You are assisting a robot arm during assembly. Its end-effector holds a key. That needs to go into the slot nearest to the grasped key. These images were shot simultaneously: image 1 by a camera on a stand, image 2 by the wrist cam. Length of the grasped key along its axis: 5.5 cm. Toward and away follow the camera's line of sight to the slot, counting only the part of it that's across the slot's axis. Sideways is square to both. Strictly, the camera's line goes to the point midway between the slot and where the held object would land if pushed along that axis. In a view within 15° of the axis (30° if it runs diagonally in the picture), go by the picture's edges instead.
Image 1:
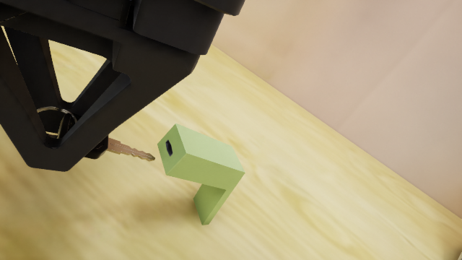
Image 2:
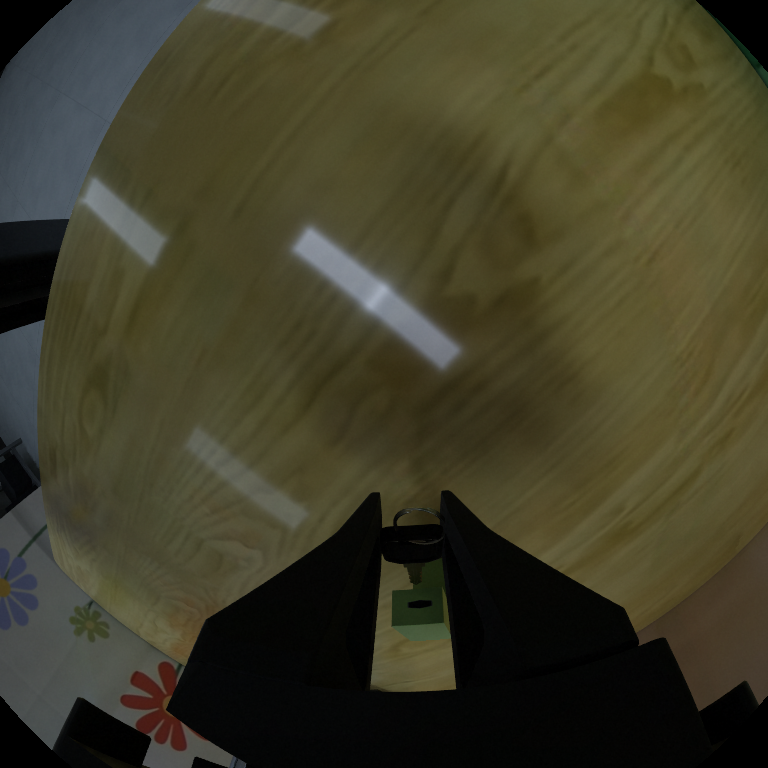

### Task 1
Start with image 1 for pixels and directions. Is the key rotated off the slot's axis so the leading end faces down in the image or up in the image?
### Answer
down
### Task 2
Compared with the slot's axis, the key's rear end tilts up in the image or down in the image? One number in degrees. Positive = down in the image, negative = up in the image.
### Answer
-2
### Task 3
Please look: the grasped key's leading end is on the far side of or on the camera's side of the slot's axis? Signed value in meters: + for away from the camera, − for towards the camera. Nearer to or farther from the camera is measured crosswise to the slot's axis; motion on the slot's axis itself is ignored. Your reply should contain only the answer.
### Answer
0.0048
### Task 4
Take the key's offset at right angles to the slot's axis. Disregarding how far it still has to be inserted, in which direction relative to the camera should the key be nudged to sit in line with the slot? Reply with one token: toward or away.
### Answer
toward
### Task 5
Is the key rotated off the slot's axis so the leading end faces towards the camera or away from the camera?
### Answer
towards
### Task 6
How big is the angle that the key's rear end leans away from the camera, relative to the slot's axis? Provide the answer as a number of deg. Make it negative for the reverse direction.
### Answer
9
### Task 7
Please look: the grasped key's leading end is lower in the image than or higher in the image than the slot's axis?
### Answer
lower
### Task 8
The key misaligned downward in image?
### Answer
Yes
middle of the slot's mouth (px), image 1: (169, 147)
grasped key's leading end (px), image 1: (154, 159)
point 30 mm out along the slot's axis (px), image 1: (113, 129)
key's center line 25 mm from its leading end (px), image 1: (105, 143)
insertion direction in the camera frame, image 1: [0.65, 0.31, 0.70]
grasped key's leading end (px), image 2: (416, 583)
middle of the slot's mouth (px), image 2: (419, 604)
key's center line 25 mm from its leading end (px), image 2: (413, 557)
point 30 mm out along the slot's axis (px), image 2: (405, 583)
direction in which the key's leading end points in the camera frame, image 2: [0.11, 0.83, 0.55]
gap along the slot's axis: 0.0027 m
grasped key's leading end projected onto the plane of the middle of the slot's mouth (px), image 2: (417, 585)
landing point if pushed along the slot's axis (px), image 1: (159, 160)
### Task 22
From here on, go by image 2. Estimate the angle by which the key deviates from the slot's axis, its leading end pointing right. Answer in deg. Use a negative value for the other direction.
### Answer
-9
